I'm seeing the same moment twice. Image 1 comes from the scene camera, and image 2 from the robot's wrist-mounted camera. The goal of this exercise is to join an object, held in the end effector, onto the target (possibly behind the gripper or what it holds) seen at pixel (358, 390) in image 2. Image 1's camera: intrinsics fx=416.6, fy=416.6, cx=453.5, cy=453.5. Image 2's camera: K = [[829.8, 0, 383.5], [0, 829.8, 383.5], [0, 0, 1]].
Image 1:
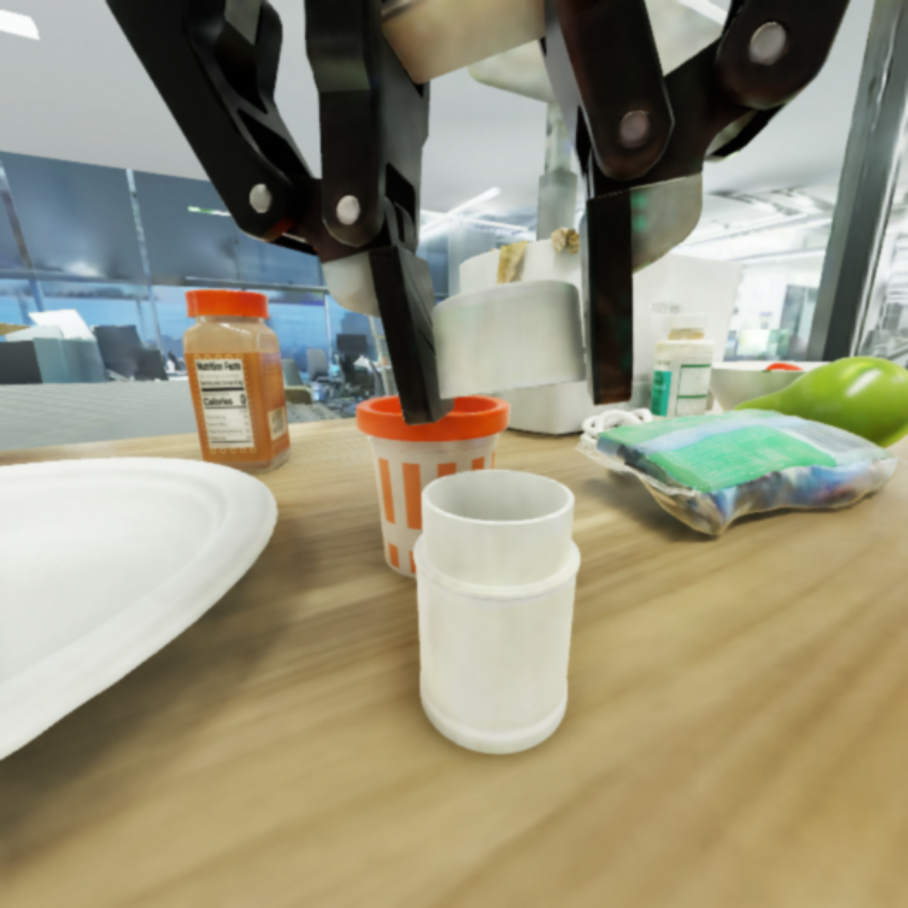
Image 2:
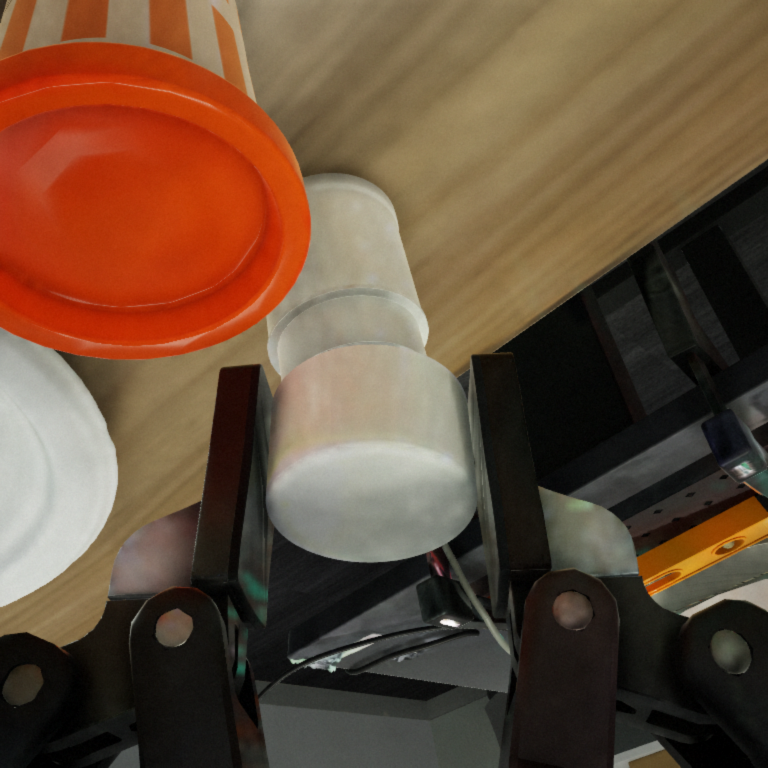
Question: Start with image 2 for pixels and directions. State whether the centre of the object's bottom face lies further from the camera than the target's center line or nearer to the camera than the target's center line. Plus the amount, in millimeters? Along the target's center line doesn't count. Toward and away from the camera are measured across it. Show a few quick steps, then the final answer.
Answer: Image 2: leading end at (369, 412), target at (358, 390)
Image 1: leading end at (511, 390), target at (496, 491)
Let g be the gap along the axis, d the offset away from image 2's camera, and s the offset to the right in image 2
s ≈ 1.4 mm
In image 2 it looks 3.9 mm out along the axis: 0.81 g + 0.58 d = 3.9
In image 1 it looks 22.7 mm out along the axis: 0.94 g - 0.34 d - 0.04 s = 22.7
Solving: g = 17.7 mm, d = -18.0 mm
=> 18.0 mm nearer

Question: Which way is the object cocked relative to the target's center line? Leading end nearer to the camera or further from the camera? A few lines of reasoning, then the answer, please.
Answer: Leading end at (369, 412)
20 mm back along its center line: (371, 513)
If it were straight, that would be at (390, 518)
The difference has a component of 6.7 px nearer to the camera
At about 3.03 px/mm, that's 6.7 / 3.03 = 2.2 mm
Its tail end leans asin(2.2 / 20) = 6° that way, so its leading end points further from the camera
=> Further

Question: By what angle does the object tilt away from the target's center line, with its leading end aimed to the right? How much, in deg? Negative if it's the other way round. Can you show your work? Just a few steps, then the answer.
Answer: Leading end at (369, 412)
20 mm back along its center line: (371, 513)
If it were straight, that would be at (390, 518)
The difference has a component of 17.0 px to the left
At about 6.58 px/mm, that's 17.0 / 6.58 = 2.6 mm
Its tail end leans asin(2.6 / 20) = 7° that way, so its leading end points to the right
=> 7
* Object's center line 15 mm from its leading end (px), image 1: (504, 322)
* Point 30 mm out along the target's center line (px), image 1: (498, 332)
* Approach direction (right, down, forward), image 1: [0.01, 0.97, 0.25]
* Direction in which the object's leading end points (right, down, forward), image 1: [0.12, 0.99, 0.12]
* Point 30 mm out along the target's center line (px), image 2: (383, 526)
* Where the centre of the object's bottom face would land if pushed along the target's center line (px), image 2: (354, 331)
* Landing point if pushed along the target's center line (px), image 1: (510, 466)

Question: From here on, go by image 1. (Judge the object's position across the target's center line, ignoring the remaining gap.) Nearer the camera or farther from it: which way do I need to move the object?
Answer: Nearer the camera.

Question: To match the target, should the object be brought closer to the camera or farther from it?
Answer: Closer
